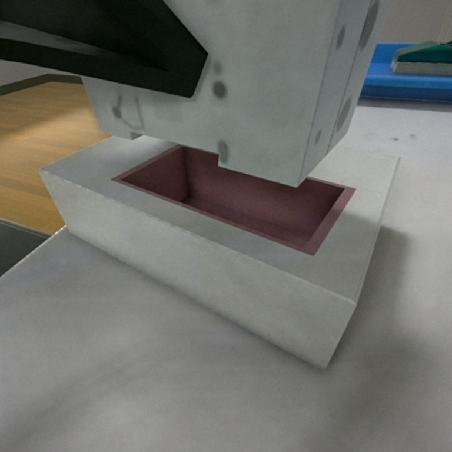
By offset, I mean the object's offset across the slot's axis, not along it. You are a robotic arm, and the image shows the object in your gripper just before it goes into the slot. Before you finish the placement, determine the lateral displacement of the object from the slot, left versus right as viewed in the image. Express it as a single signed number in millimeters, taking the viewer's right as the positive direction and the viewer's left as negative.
-3.2 mm
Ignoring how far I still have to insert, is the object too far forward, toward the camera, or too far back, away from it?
It's too far forward.
